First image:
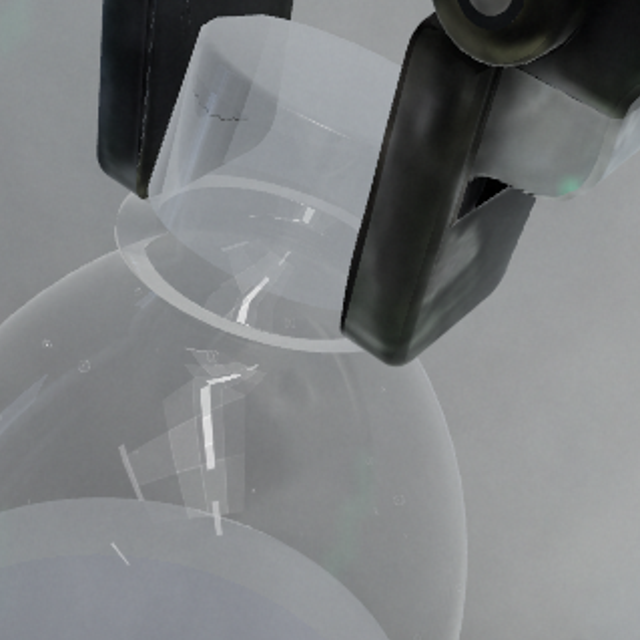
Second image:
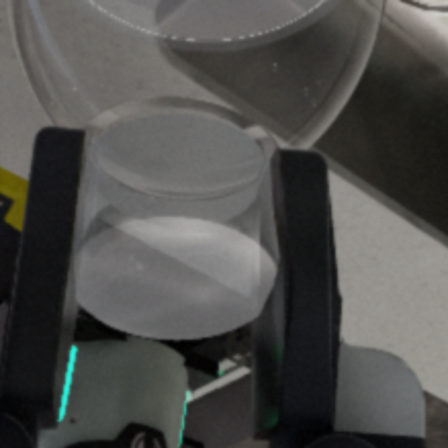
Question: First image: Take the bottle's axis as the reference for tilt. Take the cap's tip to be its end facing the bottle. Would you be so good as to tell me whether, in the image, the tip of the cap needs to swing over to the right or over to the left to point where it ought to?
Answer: It needs to swing 5° over to the right.

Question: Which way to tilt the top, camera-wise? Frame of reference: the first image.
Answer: Toward the camera.

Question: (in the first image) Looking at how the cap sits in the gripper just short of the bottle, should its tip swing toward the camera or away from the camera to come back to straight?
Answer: Its tip should swing 3° away from the camera.
